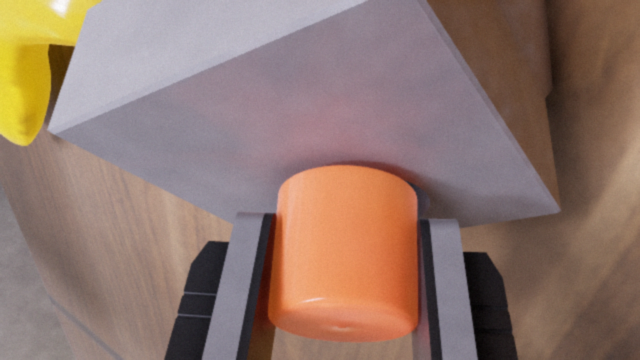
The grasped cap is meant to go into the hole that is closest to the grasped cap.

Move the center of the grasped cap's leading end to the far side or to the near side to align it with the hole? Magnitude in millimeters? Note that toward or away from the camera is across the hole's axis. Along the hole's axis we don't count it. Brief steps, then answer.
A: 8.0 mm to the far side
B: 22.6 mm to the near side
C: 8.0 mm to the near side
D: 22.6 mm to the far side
Leading end at x=347, y=200, hole at x=362, y=203
Gap along the axis ≈ 2.9 mm
Pushed straight in, it lands at x=347, y=186
Its miss has a component of 16.3 px to the near side
Scale that way ≈ 2.03 px/mm
Offset = 16.3 / 2.03 = 8.0 mm
Answer: A
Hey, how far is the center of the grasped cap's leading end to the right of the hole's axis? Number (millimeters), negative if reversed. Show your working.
Leading end at x=347, y=200, hole at x=362, y=203
Gap along the axis ≈ 2.9 mm
Pushed straight in, it lands at x=347, y=186
Its miss has a component of 14.8 px left
Scale that way ≈ 4.87 px/mm
Offset = 14.8 / 4.87 = 3.0 mm
Answer: -3.0
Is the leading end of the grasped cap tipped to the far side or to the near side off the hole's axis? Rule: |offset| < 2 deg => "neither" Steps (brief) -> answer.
Leading end at x=347, y=200
20 mm back along its center line: x=343, y=299
If it were straight, that would be at x=342, y=300
The difference has a component of 1.4 px to the near side
At about 1.36 px/mm, that's 1.4 / 1.36 = 1.0 mm
Its back end leans asin(1.0 / 20) = 3° that way, so its leading end points to the far side
Answer: far side
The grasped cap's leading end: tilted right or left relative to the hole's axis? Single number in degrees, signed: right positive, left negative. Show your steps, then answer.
Leading end at x=347, y=200
20 mm back along its center line: x=343, y=299
If it were straight, that would be at x=342, y=300
The difference has a component of 0.4 px right
At about 5.56 px/mm, that's 0.4 / 5.56 = 0.1 mm
Its back end leans asin(0.1 / 20) = 0° that way
Answer: 0
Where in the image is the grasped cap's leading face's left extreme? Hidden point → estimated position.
x=278, y=197
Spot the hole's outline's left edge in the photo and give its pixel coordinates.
x=295, y=200
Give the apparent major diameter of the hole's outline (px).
134
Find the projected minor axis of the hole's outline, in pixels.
55
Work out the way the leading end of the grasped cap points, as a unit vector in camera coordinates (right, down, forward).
[0.06, -0.87, 0.49]
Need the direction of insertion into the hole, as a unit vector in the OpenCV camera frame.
[0.06, -0.90, 0.44]
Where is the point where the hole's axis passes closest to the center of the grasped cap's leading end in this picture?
x=361, y=216
